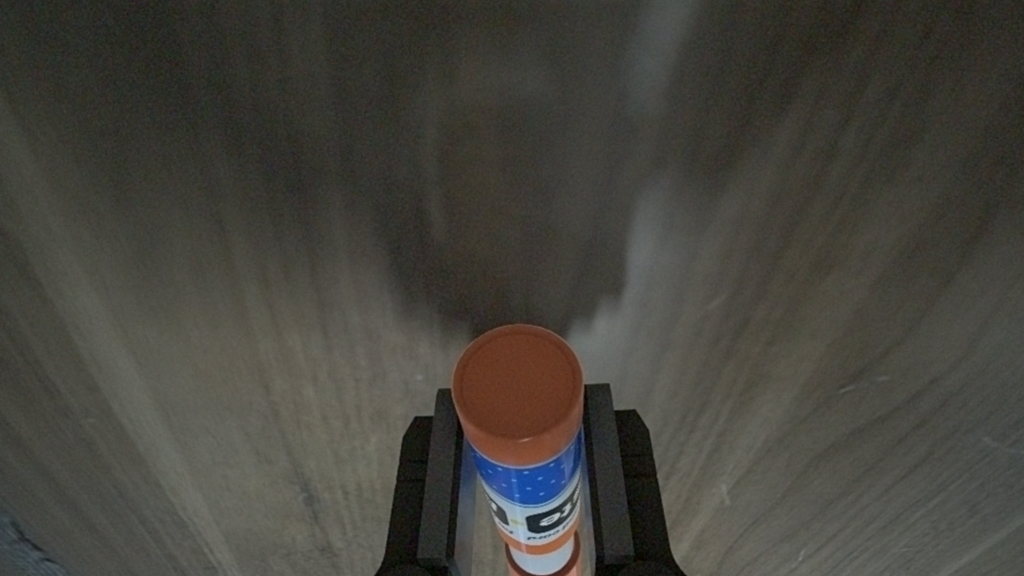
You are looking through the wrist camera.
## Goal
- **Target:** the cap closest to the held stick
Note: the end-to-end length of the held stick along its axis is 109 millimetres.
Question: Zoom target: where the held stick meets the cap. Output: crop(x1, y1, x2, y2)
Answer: crop(390, 286, 680, 576)
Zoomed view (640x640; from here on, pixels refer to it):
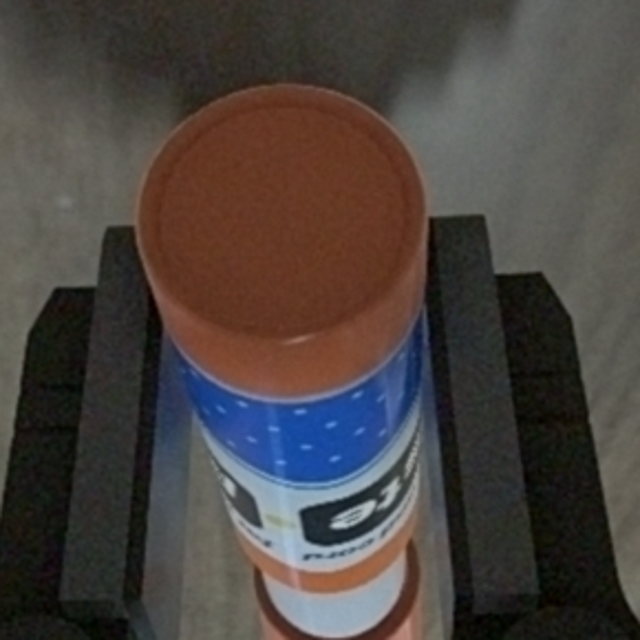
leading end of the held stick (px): [333, 561]
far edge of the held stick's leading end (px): [325, 490]
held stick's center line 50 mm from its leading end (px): [316, 446]
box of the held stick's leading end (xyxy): [263, 489, 404, 638]
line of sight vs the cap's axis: 24 deg
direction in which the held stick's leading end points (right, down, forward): [0.08, 0.59, 0.80]
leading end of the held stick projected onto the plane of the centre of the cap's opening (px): [336, 582]
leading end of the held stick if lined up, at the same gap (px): [334, 549]
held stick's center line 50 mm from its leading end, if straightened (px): [312, 377]
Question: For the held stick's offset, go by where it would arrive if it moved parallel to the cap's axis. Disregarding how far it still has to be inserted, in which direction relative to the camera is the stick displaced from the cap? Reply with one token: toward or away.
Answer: toward
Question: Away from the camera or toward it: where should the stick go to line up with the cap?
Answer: Away from it
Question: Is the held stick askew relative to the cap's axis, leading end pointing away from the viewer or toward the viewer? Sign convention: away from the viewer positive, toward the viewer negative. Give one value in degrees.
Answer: +10
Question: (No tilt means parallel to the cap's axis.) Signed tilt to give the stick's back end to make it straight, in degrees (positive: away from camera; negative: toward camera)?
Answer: +10°
